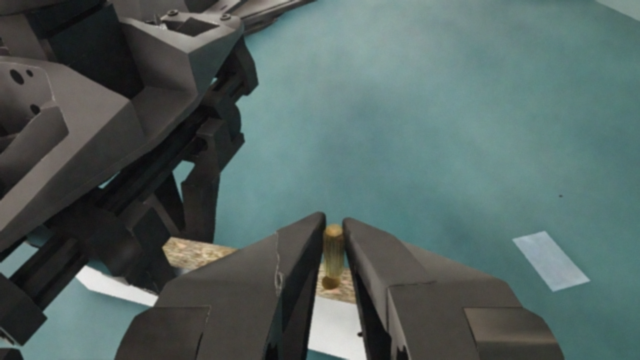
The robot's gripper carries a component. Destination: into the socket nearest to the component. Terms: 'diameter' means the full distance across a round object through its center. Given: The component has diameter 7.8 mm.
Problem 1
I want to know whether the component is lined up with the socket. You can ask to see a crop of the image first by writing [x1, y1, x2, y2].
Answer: [280, 200, 390, 310]
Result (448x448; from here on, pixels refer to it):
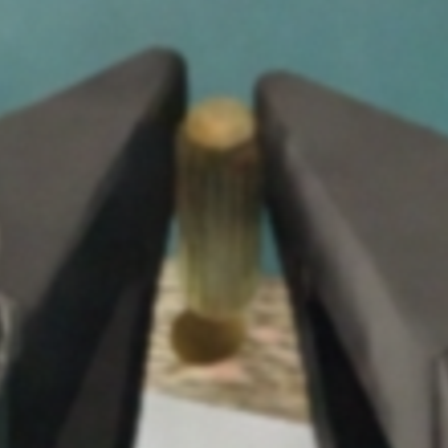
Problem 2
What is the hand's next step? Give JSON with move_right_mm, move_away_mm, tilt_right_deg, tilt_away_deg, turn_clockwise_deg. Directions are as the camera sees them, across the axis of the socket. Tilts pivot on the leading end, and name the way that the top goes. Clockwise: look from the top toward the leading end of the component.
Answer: {"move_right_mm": -2.4, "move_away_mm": 2.6, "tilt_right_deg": -14, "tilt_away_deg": 6, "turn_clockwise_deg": 0}
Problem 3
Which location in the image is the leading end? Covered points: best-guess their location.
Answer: (218, 295)
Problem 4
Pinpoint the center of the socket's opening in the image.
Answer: (208, 332)
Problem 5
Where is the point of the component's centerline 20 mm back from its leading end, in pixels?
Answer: (220, 157)
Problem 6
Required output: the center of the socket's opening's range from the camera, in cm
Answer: 18.5 cm
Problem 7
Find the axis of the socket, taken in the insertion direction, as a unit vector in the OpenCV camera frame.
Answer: [0.27, 0.73, 0.63]
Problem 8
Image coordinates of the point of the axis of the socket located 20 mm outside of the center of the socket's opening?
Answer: (152, 205)
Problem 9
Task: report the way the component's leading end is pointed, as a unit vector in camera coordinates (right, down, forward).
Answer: [0.01, 0.74, 0.67]
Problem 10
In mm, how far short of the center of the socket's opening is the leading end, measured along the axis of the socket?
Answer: 7.8 mm
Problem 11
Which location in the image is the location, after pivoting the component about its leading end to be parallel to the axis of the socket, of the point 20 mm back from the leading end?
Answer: (161, 159)
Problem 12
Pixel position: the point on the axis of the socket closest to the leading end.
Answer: (187, 285)
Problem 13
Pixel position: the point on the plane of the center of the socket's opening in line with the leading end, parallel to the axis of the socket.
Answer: (238, 342)
